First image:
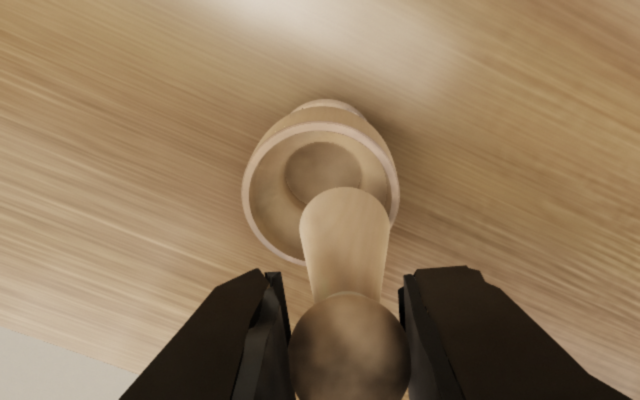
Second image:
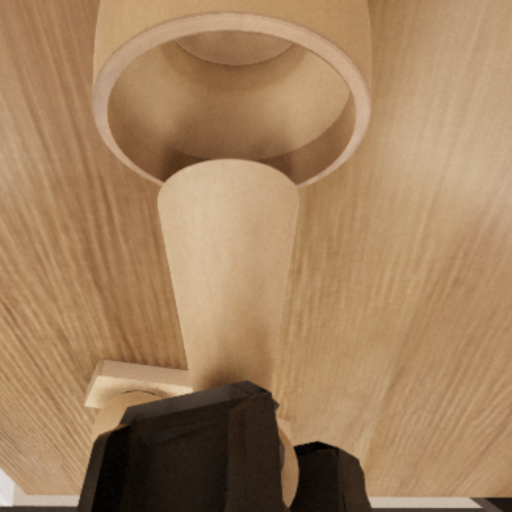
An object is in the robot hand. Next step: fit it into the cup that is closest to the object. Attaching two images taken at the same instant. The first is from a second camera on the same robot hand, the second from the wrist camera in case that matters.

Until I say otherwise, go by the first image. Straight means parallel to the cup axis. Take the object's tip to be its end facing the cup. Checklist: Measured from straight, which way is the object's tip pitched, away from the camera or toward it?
The tip is pitched 1.8° away from the camera.
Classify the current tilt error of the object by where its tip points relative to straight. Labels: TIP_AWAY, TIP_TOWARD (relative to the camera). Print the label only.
TIP_AWAY
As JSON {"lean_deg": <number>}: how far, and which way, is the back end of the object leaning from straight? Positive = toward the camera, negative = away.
{"lean_deg": 1.8}
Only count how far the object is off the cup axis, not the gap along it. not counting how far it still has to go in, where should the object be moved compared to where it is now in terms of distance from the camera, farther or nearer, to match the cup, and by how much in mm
nearer, 3.8 mm
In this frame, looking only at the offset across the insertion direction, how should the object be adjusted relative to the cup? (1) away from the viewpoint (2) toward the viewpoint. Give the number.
2
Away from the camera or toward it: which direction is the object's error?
Away from the camera.
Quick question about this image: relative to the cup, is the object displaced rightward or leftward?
It's displaced rightward.
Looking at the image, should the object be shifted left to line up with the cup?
Yes
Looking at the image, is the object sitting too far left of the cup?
No
